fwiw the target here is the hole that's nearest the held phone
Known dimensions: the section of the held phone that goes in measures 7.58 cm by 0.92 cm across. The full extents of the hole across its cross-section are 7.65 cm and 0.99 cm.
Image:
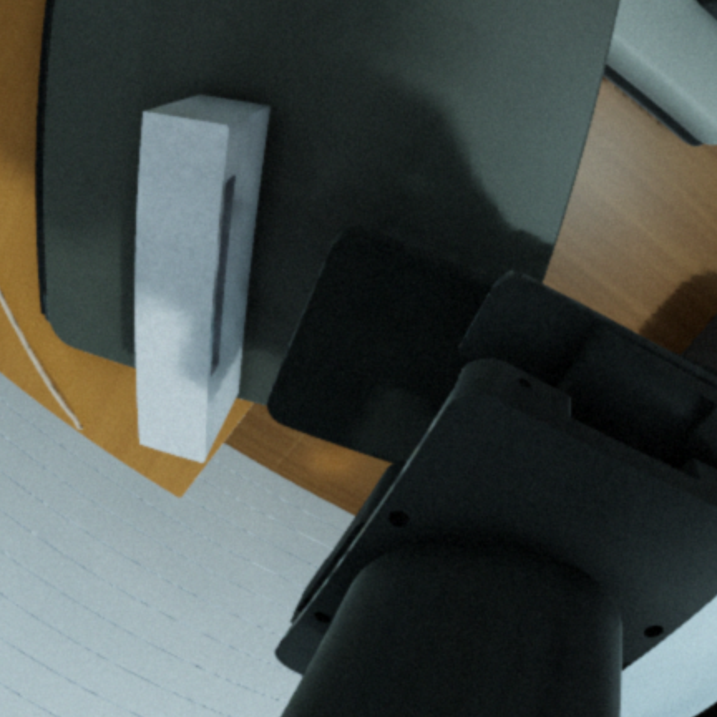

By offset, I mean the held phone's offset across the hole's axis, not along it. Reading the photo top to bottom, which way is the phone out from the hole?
Toward the bottom
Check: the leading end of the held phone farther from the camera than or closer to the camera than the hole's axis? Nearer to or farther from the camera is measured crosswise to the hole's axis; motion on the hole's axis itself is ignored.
Closer
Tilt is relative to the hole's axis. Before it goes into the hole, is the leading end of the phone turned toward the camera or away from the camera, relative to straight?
toward
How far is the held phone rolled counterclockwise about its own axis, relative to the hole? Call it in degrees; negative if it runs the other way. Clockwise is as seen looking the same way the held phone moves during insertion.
0
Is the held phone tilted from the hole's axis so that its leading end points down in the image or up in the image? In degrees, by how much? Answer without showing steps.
10 degrees up
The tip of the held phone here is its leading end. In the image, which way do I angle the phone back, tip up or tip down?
Tip down
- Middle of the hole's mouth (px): (221, 282)
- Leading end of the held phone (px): (297, 325)
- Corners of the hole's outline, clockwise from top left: (226, 181), (235, 173), (218, 364), (210, 378)
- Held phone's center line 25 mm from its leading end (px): (370, 353)
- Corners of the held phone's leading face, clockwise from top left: (338, 227), (335, 238), (262, 409), (268, 394)
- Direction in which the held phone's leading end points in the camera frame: [-0.92, -0.38, -0.07]
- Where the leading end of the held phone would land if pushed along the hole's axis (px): (204, 303)
